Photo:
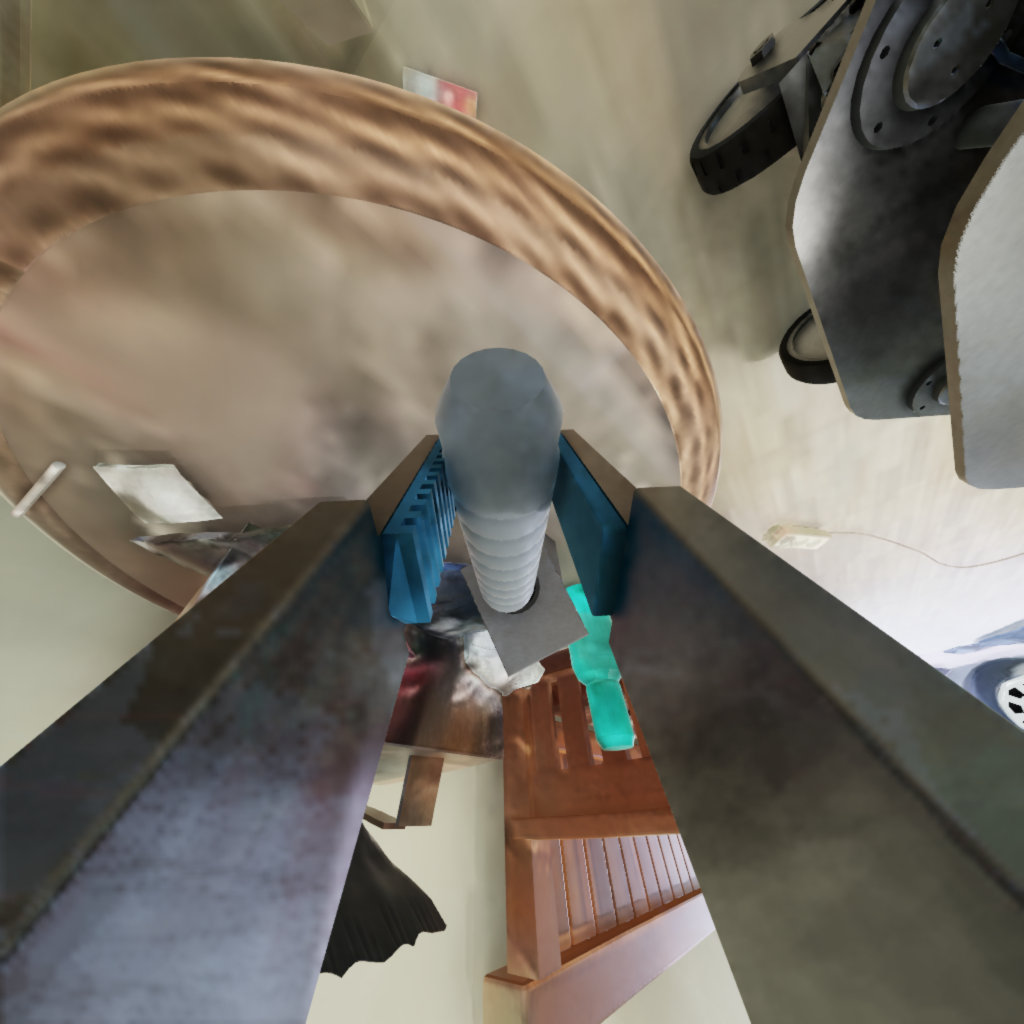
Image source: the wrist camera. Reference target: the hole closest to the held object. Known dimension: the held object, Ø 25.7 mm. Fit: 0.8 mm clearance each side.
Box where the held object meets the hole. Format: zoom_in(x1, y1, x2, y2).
zoom_in(410, 480, 650, 720)
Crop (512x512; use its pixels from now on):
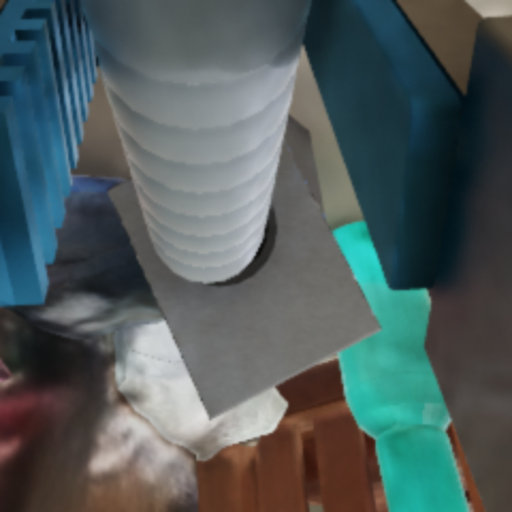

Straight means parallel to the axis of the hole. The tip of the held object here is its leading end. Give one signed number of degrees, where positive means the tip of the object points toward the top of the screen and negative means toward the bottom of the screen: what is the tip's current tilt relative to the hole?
-17

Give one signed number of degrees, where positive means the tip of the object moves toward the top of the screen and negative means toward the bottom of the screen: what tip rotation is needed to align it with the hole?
17

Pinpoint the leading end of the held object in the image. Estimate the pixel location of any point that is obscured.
(207, 227)

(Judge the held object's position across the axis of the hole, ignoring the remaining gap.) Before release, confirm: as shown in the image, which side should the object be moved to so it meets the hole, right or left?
Right

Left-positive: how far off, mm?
2.8 mm

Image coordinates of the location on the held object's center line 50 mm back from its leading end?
(202, 139)

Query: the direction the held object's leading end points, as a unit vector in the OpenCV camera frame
[0.00, 0.50, 0.87]

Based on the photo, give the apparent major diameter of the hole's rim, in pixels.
117 px

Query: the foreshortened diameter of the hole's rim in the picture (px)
113 px

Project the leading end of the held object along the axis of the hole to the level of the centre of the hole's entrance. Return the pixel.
(208, 227)

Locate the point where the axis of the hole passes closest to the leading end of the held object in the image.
(219, 227)

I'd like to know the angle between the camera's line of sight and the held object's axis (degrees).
17°

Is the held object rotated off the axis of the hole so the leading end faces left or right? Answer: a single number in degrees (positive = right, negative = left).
-1

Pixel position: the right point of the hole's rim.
(277, 226)

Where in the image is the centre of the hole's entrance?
(219, 226)

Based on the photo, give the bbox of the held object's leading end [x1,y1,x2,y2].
[152, 175, 262, 283]

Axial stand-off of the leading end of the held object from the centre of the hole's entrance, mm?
Can't tell exactly from nearly end-on: about 0 to 11 mm. A look from the side would help.

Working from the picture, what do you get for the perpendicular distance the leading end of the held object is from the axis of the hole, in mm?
2.8 mm
